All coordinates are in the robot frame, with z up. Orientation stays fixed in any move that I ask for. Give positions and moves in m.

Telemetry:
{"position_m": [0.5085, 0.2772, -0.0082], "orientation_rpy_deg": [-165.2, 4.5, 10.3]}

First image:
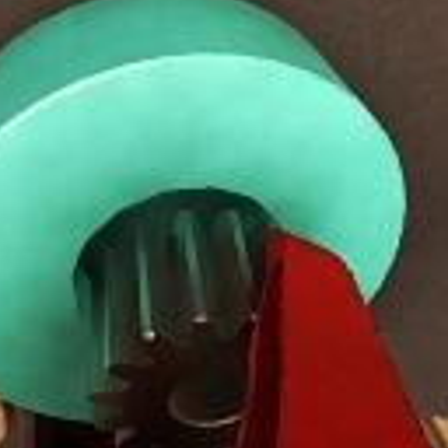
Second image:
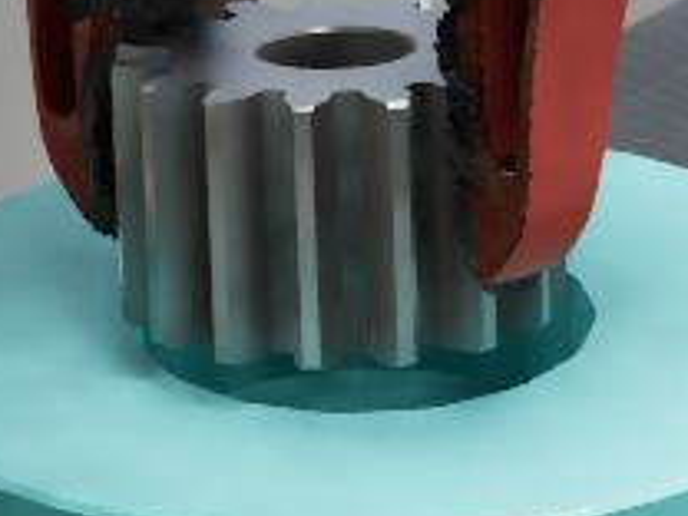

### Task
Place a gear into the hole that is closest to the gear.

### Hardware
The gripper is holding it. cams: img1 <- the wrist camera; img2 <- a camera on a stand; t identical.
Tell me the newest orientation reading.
[-165.2, 4.5, 10.3]
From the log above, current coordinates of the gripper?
[0.5085, 0.2772, -0.0082]
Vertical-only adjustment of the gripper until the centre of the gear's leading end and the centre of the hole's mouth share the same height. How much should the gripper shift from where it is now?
[0.0000, 0.0000, -0.0024]
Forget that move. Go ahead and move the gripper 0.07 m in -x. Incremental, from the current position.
[-0.0700, 0.0000, 0.0000]
